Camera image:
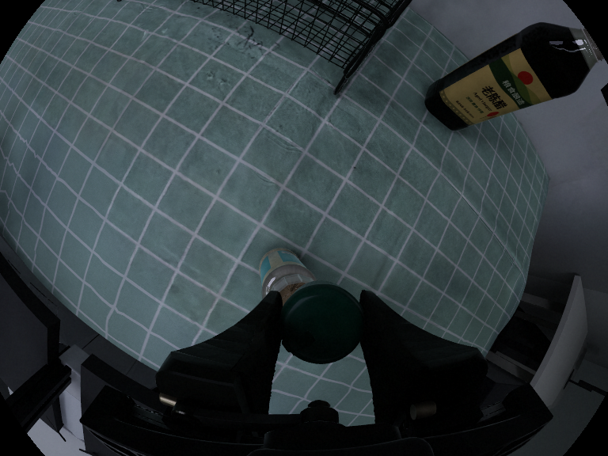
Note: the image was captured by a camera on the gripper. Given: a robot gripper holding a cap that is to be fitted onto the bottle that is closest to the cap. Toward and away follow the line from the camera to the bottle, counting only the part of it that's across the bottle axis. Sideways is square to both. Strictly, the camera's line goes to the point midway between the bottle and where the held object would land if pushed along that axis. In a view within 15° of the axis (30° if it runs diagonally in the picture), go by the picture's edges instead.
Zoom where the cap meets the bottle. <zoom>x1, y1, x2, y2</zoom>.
<zoom>250, 200, 410, 360</zoom>
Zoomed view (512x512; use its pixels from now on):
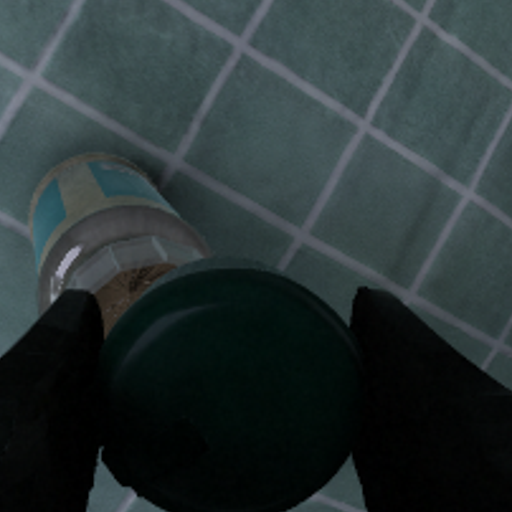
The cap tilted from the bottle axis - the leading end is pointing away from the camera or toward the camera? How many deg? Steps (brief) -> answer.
Leading end at (225, 357)
20 mm back along its center line: (225, 404)
If it were straight, that would be at (264, 414)
The difference has a component of 25.4 px toward the camera
At about 6.21 px/mm, that's 25.4 / 6.21 = 4.1 mm
Its rear end leans asin(4.1 / 20) = 12° that way, so its leading end points away from the camera
Answer: away, 12°
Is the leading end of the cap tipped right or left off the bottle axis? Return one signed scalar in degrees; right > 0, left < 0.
11
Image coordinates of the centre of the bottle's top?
(156, 344)
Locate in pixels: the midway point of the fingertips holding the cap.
(227, 340)
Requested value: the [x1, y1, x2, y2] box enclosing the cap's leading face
[120, 255, 329, 451]
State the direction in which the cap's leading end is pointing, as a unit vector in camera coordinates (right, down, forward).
[0.07, 0.03, 1.00]
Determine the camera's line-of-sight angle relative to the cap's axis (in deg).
18°
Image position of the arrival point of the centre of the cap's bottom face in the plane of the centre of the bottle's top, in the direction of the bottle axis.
(212, 338)
